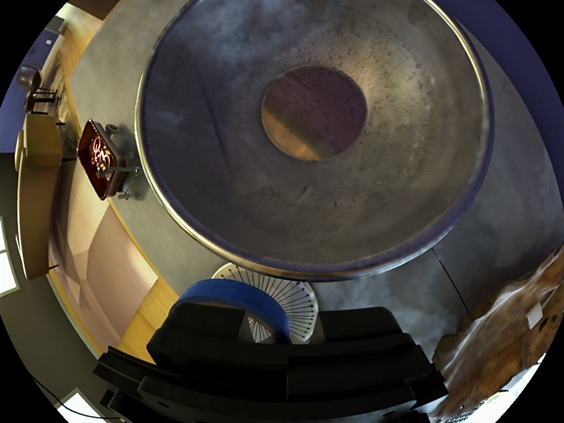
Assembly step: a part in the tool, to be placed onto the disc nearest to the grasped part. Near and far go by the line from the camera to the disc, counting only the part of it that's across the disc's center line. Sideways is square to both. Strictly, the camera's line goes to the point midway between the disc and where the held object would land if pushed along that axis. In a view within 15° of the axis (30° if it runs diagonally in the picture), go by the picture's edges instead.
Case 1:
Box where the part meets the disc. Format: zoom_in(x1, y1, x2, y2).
zoom_in(160, 213, 370, 423)
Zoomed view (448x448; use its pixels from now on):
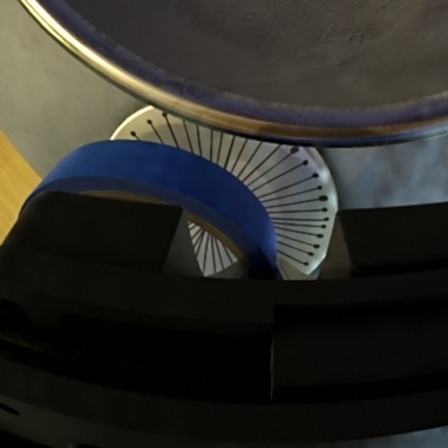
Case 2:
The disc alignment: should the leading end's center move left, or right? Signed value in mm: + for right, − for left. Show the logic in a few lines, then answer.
Leading end at (152, 245), disc at (210, 212)
Gap along the axis ≈ 25.0 mm
Pushed straight on, it lands at (174, 211)
Its miss has a component of 31.0 px left
Scale that way ≈ 2.37 px/mm
Offset = 31.0 / 2.37 = 13.1 mm
So: 13.1
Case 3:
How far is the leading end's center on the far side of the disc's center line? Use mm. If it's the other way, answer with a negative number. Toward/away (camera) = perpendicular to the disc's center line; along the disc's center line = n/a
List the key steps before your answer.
Leading end at (152, 245), disc at (210, 212)
Gap along the axis ≈ 25.0 mm
Pushed straight on, it lands at (174, 211)
Its miss has a component of 16.8 px to the far side
Scale that way ≈ 1.74 px/mm
Offset = 16.8 / 1.74 = 9.7 mm
So: 9.7
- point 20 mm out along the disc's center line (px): (195, 240)
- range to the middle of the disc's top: 19.1 cm
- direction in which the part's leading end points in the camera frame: [0.02, -0.15, 0.99]
